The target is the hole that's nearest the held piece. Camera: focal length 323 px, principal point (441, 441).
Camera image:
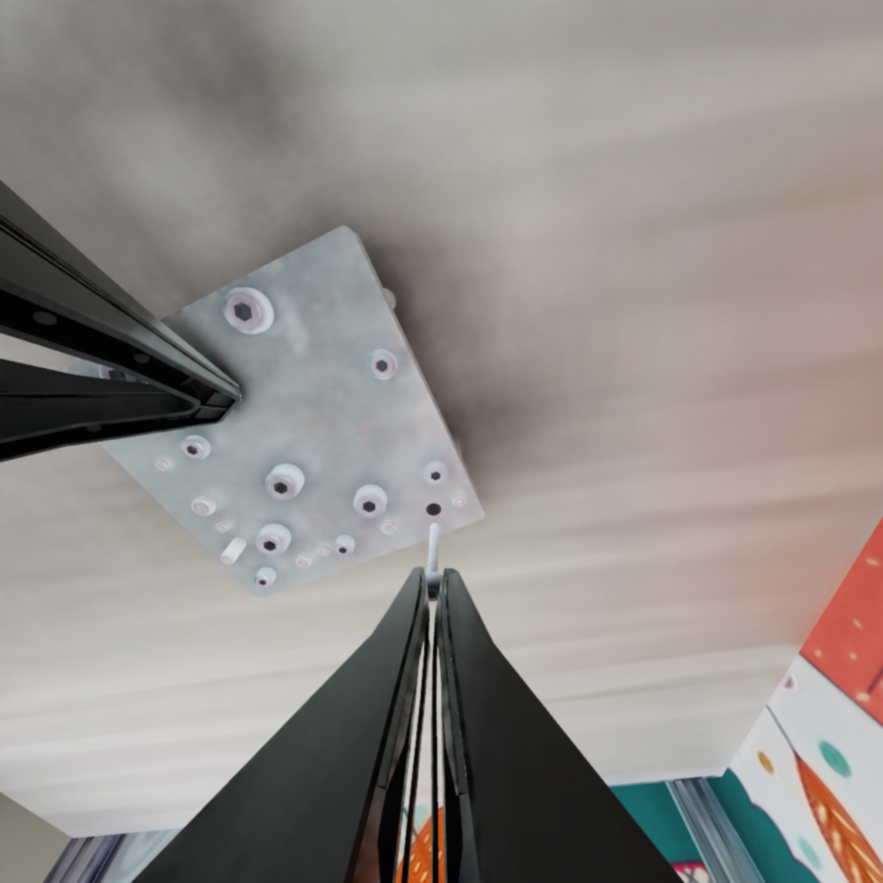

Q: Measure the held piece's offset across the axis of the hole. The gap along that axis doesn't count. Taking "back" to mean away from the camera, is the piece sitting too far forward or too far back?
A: too far forward
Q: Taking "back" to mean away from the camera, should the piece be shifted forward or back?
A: back
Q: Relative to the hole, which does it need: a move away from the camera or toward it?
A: away
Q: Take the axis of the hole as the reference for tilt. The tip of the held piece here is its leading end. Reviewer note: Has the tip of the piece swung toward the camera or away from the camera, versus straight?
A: The tip has swung 4.6° toward the camera.
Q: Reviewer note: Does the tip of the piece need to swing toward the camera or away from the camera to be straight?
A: The tip needs to swing 4.6° away from the camera.
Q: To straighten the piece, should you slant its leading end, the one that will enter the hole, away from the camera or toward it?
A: away
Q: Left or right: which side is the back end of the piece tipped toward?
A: Left
